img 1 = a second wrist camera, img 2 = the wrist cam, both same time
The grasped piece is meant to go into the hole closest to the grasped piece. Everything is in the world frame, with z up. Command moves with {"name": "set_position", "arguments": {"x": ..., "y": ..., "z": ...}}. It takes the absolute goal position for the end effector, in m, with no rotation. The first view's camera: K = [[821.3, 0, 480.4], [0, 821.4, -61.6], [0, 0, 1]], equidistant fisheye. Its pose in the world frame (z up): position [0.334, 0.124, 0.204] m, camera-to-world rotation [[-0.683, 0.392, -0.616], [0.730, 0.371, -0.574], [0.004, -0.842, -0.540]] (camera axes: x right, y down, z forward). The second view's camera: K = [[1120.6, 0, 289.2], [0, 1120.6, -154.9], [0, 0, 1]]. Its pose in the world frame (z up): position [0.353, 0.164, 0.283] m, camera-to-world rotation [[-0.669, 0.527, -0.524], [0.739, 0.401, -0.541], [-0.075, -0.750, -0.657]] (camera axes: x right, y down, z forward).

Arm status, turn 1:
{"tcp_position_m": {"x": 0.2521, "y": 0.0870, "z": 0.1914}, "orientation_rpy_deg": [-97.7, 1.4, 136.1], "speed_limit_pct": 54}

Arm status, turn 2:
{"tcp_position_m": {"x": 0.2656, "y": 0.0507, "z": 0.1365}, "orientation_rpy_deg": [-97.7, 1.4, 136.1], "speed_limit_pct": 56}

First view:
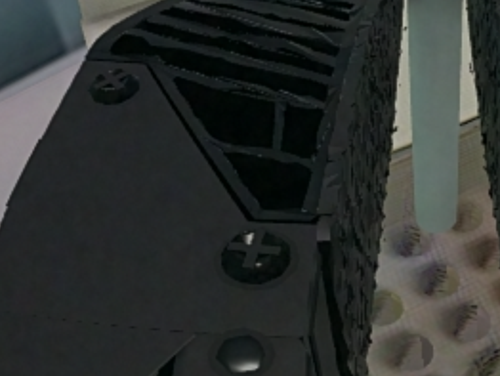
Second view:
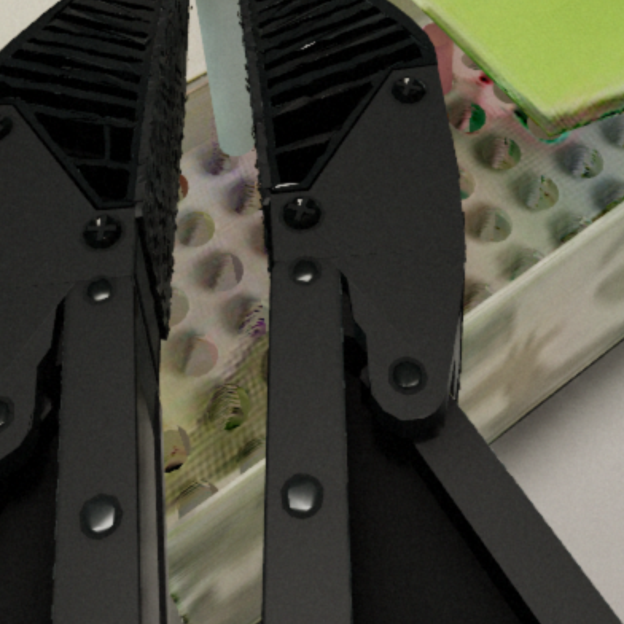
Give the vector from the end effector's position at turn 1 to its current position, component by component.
{"x": 0.0135, "y": -0.0363, "z": -0.0549}
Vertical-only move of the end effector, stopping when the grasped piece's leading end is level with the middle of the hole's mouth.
{"name": "set_position", "arguments": {"x": 0.2656, "y": 0.0507, "z": 0.1141}}
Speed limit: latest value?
56%
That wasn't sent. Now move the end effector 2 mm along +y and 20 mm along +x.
{"name": "set_position", "arguments": {"x": 0.2856, "y": 0.0527, "z": 0.1365}}
